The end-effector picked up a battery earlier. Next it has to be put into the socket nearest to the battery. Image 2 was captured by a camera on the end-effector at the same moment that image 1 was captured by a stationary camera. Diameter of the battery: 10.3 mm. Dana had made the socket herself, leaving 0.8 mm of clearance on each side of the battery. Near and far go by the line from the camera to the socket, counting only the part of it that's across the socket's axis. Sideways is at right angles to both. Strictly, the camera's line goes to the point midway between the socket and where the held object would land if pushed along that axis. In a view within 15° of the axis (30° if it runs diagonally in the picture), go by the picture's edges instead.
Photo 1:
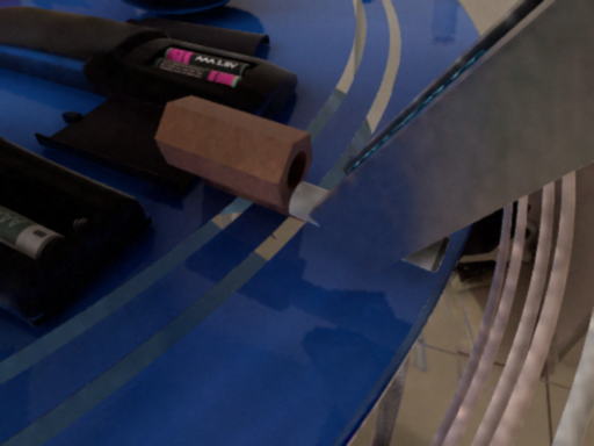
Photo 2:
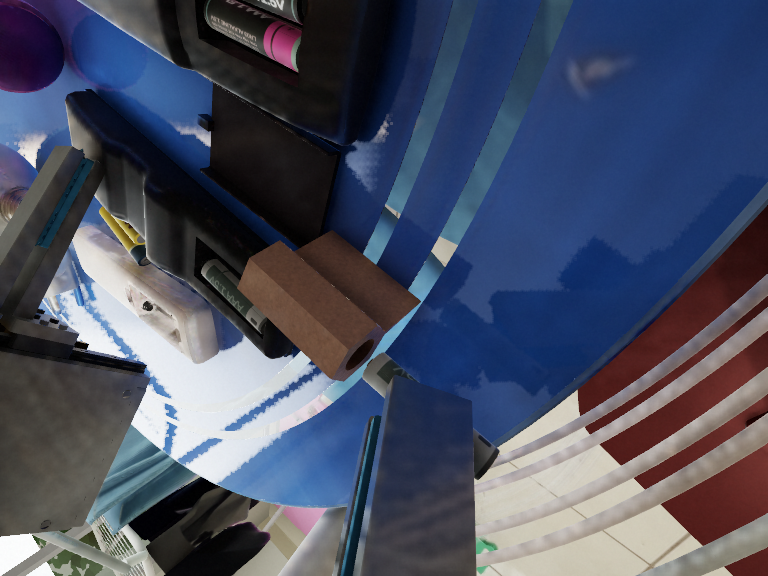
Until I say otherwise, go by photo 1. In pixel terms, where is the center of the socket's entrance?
(296, 170)
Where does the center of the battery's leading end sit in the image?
(293, 196)
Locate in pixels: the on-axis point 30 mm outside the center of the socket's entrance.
(395, 204)
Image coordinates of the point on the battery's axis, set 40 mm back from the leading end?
(427, 249)
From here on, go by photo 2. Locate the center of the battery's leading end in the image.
(370, 362)
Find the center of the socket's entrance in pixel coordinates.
(360, 354)
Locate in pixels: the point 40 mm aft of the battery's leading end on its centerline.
(476, 454)
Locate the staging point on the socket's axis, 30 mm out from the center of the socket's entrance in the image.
(439, 427)
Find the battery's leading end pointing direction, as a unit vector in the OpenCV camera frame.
[-0.75, -0.59, 0.31]
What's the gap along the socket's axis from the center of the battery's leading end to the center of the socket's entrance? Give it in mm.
2 mm
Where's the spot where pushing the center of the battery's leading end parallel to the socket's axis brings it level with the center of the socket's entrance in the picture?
(365, 358)
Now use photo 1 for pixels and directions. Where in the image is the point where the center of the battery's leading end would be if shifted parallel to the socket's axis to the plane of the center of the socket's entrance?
(287, 194)
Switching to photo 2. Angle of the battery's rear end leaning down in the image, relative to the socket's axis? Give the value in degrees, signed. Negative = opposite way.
-1.4
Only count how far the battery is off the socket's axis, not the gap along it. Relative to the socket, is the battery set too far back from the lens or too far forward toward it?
Too far back from the lens, 7 mm.
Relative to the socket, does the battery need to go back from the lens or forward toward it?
Forward toward the lens, 7 mm.
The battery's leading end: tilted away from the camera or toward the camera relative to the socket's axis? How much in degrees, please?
Toward, 0.9°
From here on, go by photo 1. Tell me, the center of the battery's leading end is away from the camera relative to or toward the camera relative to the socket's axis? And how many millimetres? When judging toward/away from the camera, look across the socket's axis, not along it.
Toward, 1 mm
